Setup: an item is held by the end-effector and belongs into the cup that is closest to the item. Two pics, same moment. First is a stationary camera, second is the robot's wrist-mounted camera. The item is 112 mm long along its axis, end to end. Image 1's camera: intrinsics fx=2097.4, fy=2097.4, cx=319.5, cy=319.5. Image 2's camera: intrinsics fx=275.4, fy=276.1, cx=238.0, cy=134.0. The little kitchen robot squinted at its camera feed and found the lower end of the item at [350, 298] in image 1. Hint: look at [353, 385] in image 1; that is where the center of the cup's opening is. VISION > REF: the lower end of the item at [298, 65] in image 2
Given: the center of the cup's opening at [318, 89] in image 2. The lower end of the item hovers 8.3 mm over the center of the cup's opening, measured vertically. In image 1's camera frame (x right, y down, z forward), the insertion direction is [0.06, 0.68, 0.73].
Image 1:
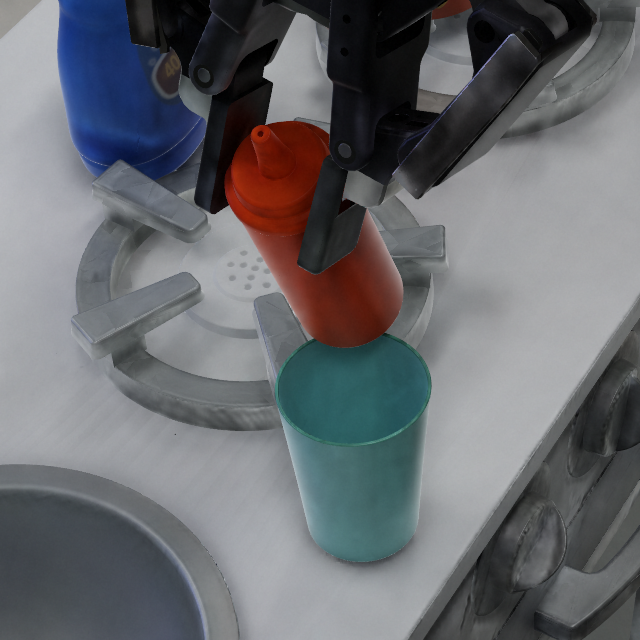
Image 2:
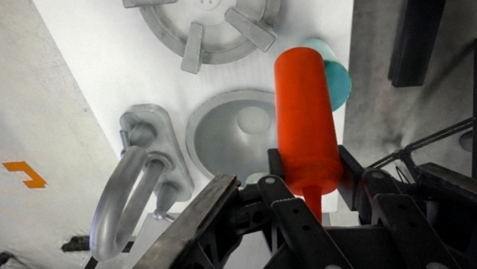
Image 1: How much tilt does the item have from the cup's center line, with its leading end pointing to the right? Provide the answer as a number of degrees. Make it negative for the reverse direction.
11
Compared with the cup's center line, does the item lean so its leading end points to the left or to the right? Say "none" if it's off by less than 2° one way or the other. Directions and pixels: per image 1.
Right
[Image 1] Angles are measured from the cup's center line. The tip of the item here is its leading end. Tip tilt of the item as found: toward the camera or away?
As found, the tip is tilted 19° away from the camera.
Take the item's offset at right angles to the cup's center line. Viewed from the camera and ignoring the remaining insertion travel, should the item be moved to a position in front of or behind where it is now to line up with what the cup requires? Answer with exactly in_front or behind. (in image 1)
in_front
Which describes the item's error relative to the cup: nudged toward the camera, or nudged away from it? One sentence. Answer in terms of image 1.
It's nudged away from the camera.
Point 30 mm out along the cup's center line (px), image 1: [348, 319]
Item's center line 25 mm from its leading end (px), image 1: [332, 265]
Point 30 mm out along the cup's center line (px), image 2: [323, 109]
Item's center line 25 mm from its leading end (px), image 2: [300, 92]
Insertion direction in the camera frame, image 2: [0.12, -0.59, 0.80]
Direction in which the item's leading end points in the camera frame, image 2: [0.04, -0.85, 0.53]
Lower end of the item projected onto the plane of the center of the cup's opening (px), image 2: [297, 61]
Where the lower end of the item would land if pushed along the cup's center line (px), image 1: [351, 316]
